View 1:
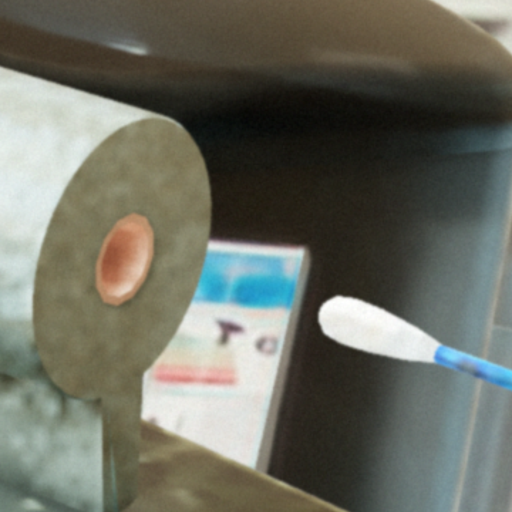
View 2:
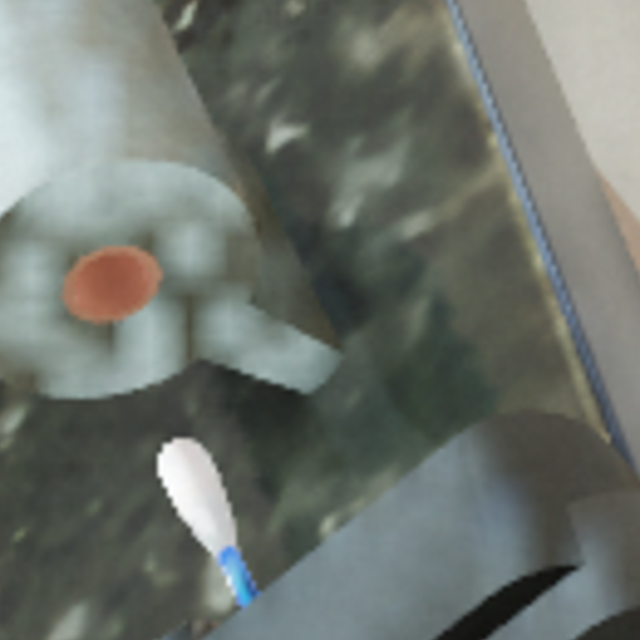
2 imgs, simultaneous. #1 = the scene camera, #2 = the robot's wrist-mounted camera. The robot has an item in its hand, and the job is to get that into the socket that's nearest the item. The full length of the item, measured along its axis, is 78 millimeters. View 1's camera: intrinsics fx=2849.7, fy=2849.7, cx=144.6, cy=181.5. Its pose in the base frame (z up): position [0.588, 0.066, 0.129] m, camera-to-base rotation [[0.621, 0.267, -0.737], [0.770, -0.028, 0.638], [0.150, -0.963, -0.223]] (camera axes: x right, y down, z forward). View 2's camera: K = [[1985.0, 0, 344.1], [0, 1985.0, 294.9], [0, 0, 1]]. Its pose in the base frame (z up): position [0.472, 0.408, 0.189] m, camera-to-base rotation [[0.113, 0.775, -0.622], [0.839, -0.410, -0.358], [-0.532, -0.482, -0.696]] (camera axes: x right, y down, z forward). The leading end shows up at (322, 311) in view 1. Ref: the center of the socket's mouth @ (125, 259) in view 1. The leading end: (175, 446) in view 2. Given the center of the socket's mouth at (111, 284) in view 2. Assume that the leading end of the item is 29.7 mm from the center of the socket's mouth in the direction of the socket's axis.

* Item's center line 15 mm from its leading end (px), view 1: (427, 349)
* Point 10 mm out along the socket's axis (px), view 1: (187, 280)
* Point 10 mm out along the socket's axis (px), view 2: (132, 339)
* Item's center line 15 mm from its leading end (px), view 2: (222, 543)
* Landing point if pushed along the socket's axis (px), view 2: (110, 273)
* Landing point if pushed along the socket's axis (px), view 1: (131, 247)

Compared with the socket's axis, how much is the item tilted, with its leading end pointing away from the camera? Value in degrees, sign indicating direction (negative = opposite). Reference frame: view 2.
-1

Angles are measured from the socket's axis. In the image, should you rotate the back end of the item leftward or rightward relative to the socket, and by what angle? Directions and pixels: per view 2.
Leftward, 4°

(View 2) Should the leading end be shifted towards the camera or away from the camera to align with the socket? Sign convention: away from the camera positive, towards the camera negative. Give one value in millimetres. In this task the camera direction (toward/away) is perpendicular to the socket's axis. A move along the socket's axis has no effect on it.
1.7

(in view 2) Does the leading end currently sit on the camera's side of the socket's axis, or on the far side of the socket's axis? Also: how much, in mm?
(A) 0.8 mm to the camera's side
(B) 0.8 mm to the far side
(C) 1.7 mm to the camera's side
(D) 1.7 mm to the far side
C

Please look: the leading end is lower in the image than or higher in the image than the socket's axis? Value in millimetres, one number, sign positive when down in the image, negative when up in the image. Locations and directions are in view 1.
-1.7

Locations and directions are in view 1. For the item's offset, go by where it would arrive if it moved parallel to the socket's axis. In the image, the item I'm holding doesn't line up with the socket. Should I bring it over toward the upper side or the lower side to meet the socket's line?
lower
